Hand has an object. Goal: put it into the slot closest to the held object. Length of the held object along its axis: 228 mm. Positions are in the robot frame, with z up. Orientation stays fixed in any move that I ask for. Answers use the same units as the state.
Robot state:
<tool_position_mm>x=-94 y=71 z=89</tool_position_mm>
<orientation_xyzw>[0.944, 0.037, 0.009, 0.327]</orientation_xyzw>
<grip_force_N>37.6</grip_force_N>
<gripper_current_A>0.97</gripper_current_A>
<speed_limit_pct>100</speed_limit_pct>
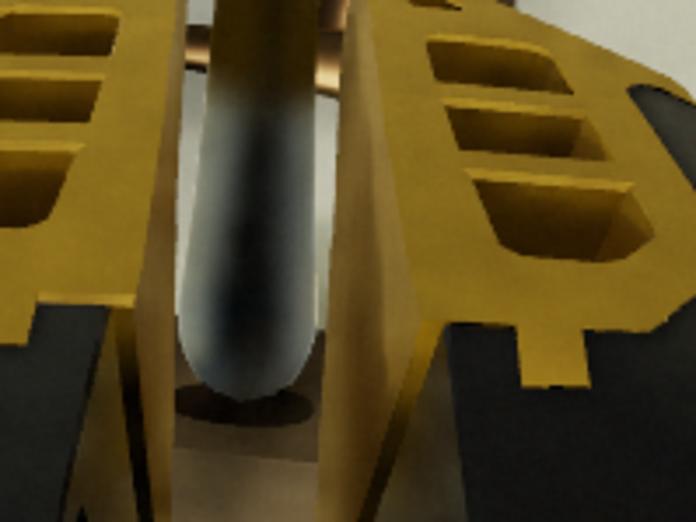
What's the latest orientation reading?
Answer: [0.944, 0.037, 0.009, 0.327]

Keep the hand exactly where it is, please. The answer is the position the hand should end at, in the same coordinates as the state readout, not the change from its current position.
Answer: x=-94 y=71 z=89
